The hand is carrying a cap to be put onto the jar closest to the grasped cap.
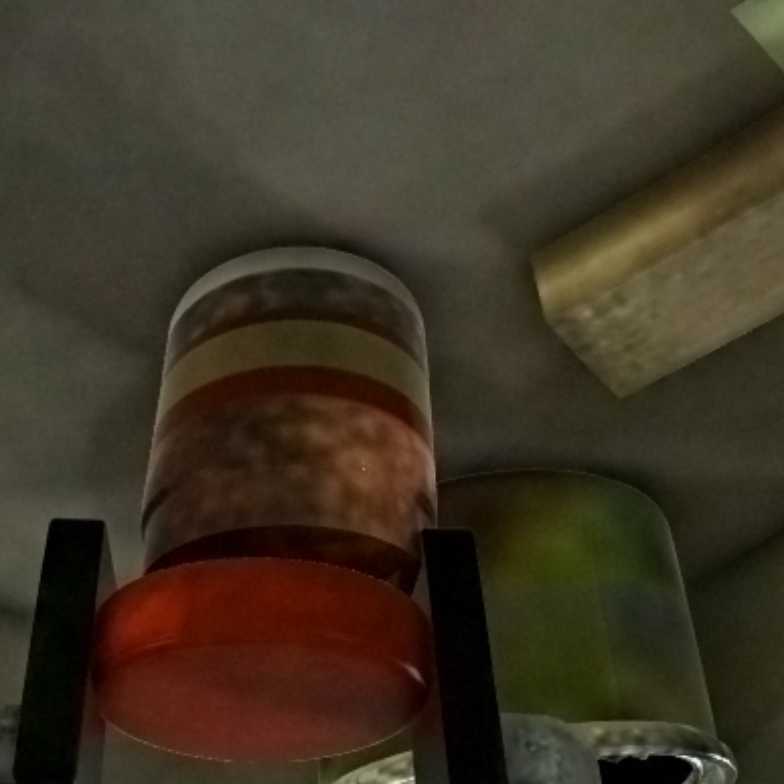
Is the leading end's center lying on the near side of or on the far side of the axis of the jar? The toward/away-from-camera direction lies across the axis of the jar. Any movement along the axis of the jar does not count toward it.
near side
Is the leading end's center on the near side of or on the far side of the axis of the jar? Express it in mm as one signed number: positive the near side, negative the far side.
2.7
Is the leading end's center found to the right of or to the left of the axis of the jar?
left
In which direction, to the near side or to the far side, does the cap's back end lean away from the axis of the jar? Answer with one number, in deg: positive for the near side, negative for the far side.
1
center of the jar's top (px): (285, 600)
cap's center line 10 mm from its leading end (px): (259, 708)
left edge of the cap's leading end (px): (93, 632)
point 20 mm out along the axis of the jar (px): (284, 737)
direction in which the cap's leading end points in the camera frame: [0.01, -0.63, 0.77]
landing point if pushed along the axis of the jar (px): (261, 591)
